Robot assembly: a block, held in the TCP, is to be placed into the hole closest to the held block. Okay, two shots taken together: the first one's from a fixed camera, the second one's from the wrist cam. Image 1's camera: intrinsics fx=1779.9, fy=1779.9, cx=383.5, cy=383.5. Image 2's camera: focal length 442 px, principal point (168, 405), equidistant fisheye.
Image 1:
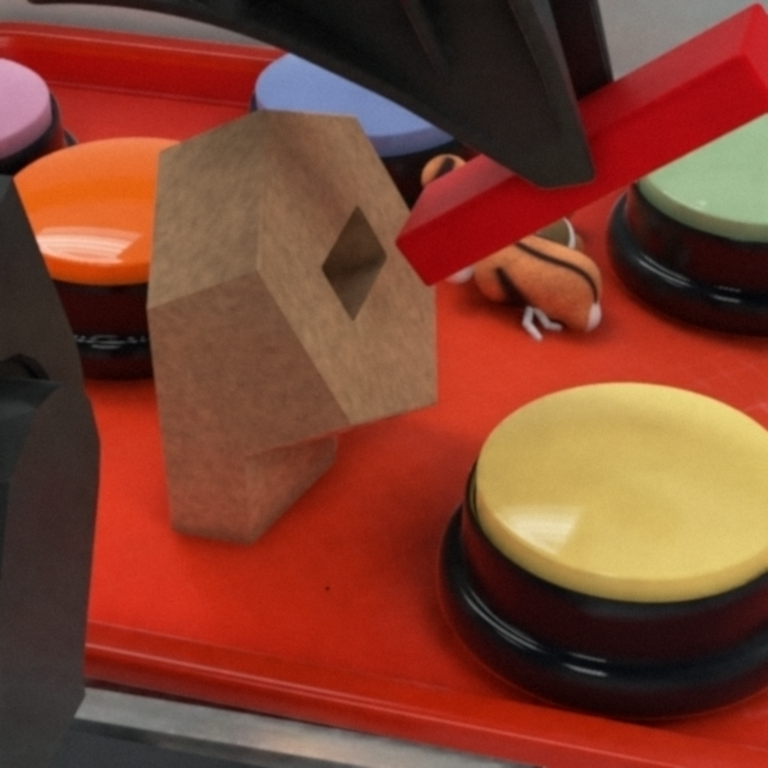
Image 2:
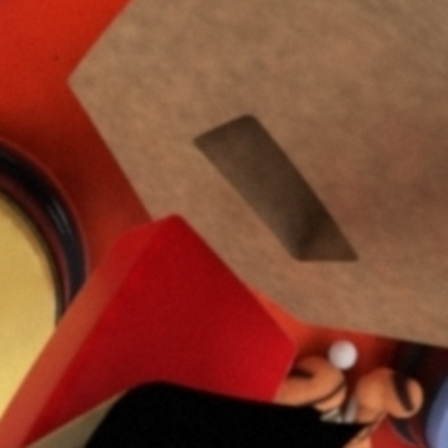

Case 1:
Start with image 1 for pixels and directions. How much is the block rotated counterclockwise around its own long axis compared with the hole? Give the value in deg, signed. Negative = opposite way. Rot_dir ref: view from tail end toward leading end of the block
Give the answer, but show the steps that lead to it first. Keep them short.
Across its leading end, its midline runs from (408, 213) to (442, 259)
Matched to the hole, that would run from (407, 213) to (442, 259)
So it's rolled about 1° clockwise
=> -1
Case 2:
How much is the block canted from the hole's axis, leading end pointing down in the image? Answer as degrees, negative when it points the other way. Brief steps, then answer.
Leading end at (425, 236)
50 mm back along its center line: (605, 140)
If it were straight, that would be at (622, 167)
The difference has a component of 31.5 px up in the image
At about 4.65 px/mm, that's 31.5 / 4.65 = 6.8 mm
Its tail end leans asin(6.8 / 50) = 8° that way, so its leading end points down in the image
=> +8
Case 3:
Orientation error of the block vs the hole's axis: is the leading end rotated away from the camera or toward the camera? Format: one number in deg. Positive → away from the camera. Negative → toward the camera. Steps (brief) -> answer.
If it were straight, the block would be seen about 64° from end-on
It's seen about 61° from end-on
Its tail end leans 64 - 61 = 3° toward the camera, so its leading end points away from the camera
=> +3
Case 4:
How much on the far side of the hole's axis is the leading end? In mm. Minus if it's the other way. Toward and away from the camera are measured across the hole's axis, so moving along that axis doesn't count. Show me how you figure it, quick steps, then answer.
Image 1: leading end at (425, 236), hole at (355, 262)
Image 2: leading end at (215, 288), hole at (278, 197)
Let g be the gap along the axis, d the offset away from image 1's camera, and s the offset downward in image 1
s ≈ -0.2 mm
In image 1 it looks 17.1 mm out along the axis: 0.88 g + 0.47 d = 17.1
In image 2 it looks 0.1 mm across the axis (right is positive): 0.62 d - 0.78 s = 0.1
Solving: g = 19.5 mm, d = -0.1 mm
=> -0.1
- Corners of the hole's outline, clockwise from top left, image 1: (357, 203), (388, 256), (353, 323), (320, 268)
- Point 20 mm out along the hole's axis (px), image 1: (427, 236)
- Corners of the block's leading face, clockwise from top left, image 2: (121, 230), (179, 206), (303, 347), (239, 345)
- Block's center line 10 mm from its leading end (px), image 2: (183, 344)
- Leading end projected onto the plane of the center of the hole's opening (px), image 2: (279, 197)
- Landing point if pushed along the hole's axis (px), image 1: (354, 261)
